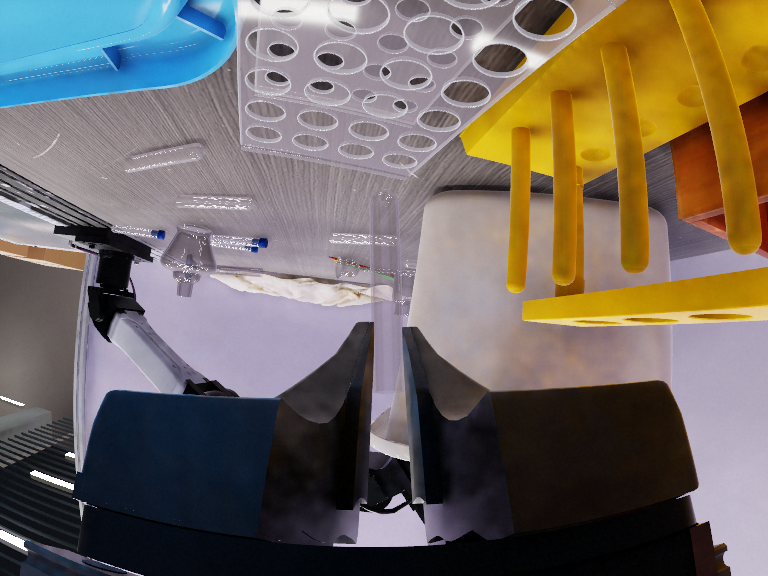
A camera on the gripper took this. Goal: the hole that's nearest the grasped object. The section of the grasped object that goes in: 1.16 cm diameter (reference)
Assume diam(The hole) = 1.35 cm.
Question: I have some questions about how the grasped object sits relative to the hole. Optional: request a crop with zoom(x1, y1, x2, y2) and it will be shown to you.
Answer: zoom(290, 130, 460, 300)
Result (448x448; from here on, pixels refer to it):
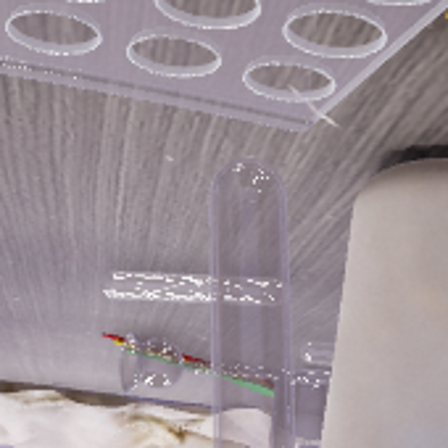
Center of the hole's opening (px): [289, 83]
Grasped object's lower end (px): [247, 160]
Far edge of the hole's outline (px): [286, 100]
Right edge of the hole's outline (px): [332, 88]
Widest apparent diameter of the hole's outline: 87 px
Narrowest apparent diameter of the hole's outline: 35 px
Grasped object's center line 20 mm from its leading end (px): [250, 286]
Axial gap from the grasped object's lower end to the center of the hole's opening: 13.8 mm
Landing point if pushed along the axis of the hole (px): [256, 78]

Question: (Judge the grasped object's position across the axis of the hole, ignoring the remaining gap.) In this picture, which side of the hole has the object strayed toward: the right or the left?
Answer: It has strayed toward the left.

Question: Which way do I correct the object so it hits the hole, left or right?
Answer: right

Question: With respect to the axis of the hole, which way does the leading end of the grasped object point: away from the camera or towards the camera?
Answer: Away

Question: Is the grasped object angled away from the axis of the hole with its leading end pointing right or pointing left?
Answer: Left

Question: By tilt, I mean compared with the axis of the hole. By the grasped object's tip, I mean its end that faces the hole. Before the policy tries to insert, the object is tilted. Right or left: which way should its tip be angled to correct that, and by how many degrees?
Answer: Right, 7 degrees
